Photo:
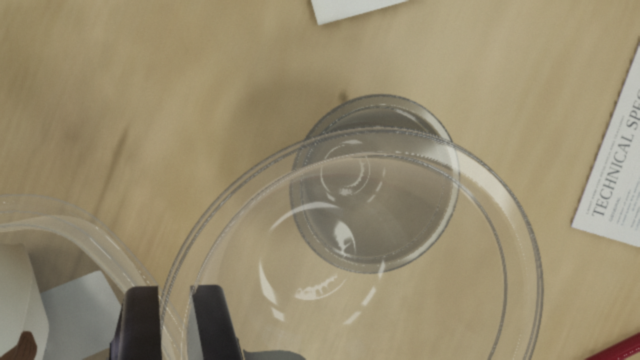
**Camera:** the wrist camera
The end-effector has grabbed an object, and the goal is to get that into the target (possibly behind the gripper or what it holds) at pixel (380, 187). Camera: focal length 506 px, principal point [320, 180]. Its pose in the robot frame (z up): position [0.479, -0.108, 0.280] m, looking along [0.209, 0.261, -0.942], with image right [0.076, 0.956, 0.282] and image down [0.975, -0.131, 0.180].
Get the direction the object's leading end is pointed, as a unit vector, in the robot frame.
[-0.02, 0.00, -1.00]
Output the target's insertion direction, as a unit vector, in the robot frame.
[0.00, 0.00, -1.00]
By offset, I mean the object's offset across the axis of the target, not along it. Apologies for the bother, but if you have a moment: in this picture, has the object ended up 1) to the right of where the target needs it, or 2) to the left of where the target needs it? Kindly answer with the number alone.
2
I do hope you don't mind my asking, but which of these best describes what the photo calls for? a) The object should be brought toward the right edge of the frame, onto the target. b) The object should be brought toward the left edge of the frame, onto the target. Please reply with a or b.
a
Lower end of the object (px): [311, 256]
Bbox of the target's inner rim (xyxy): [302, 106, 451, 263]
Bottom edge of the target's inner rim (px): [378, 264]
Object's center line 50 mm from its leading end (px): [365, 326]
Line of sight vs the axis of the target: 25.9°
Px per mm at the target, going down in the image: 1.9
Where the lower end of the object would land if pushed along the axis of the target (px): [265, 200]
